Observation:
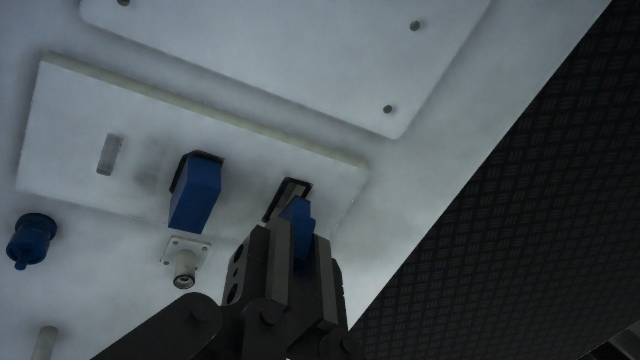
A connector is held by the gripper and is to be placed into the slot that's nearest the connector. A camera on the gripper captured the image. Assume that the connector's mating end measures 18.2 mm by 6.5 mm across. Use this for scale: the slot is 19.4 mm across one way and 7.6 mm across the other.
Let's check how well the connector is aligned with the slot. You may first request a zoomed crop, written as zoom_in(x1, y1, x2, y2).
zoom_in(240, 150, 340, 250)
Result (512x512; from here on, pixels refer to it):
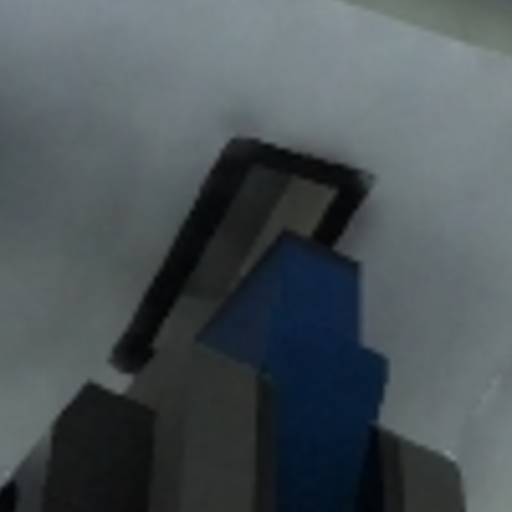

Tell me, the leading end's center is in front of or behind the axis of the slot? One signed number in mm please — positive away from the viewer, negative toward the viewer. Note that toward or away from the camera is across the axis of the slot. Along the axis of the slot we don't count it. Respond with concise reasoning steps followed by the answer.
Leading end at [257, 324], slot at [243, 273]
Gap along the axis ≈ 7.8 mm
Pushed straight in, it lands at [243, 257]
Its miss has a component of 15.1 px toward the viewer
Scale that way ≈ 10.06 px/mm
Offset = 15.1 / 10.06 = 1.5 mm
Answer: -1.5

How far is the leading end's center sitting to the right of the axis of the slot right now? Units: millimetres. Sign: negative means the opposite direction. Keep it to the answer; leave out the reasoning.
0.3

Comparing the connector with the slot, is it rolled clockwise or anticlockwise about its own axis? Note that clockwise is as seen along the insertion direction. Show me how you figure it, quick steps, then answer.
Across its leading end, its midline runs from [219, 306] to [295, 341]
Matched to the slot, that would run from [217, 309] to [297, 338]
So it's rolled about 6° clockwise
Answer: Clockwise

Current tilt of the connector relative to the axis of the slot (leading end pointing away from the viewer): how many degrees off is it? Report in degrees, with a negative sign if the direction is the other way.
0

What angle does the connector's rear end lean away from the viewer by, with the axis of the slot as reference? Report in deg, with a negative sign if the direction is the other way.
0
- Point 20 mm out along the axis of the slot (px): [281, 453]
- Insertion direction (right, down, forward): [-0.19, -0.59, 0.78]
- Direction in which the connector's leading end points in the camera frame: [-0.02, -0.62, 0.78]
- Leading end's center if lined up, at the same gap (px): [257, 339]
